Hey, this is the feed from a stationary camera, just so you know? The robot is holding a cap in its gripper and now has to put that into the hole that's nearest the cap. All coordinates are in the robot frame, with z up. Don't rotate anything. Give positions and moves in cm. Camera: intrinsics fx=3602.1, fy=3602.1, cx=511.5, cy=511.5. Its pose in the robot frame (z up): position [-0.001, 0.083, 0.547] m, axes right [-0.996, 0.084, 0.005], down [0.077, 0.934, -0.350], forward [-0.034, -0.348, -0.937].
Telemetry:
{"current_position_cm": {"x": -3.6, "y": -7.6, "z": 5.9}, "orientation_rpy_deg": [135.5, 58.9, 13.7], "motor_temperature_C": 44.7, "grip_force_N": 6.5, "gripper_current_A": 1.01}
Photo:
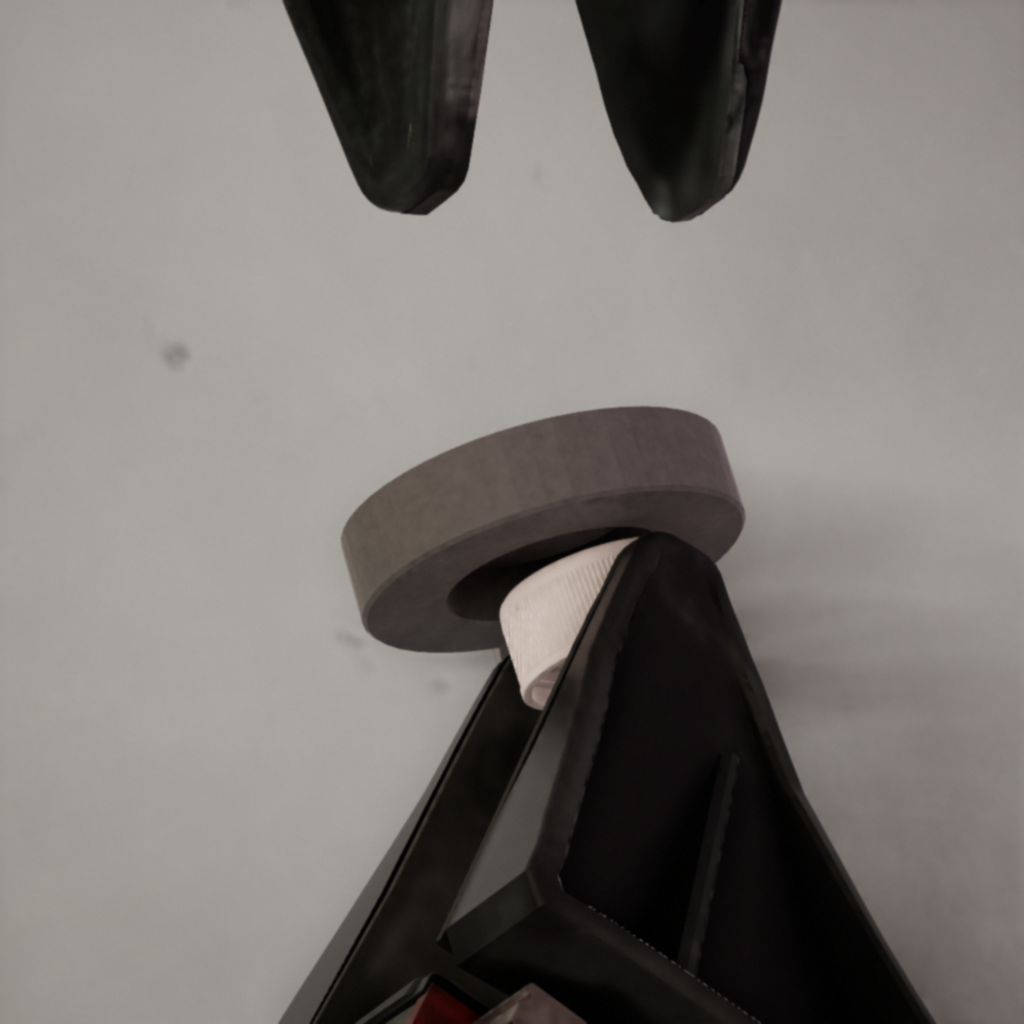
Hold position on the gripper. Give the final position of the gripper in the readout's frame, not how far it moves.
{"x": -3.6, "y": -7.6, "z": 5.9}
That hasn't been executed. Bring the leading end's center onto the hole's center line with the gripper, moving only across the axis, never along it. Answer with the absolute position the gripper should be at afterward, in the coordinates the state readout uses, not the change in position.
{"x": -3.1, "y": -7.5, "z": 5.9}
